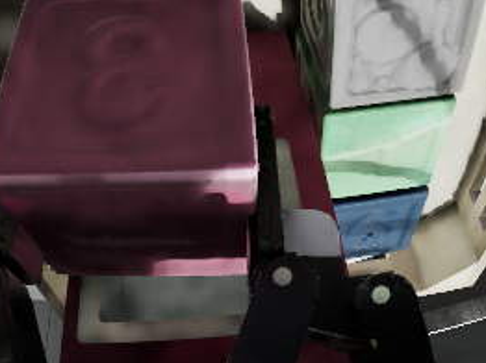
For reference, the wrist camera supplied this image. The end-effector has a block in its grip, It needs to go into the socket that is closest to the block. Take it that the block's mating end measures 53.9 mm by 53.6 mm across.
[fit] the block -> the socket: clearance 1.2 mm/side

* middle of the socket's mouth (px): (193, 233)
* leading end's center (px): (154, 190)
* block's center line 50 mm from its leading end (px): (124, 78)
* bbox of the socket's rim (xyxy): [98, 153, 297, 323]
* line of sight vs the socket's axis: 32 deg
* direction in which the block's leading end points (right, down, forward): [0.17, 0.59, 0.79]
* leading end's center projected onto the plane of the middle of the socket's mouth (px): (163, 220)
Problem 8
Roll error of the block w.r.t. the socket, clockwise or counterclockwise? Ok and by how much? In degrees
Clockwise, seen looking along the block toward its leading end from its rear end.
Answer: clockwise, 3 deg
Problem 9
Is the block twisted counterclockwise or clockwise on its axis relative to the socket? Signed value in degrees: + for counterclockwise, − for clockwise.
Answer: -3
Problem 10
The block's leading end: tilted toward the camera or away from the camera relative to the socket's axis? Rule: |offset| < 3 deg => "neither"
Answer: away
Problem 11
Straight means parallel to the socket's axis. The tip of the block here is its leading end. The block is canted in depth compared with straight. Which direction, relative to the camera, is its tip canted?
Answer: Away from the camera
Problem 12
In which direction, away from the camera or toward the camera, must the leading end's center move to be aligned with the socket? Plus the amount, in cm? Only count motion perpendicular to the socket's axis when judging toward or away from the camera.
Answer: toward, 0.71 cm
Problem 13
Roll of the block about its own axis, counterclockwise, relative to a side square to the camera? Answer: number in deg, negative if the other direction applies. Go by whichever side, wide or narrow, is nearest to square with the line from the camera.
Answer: -16
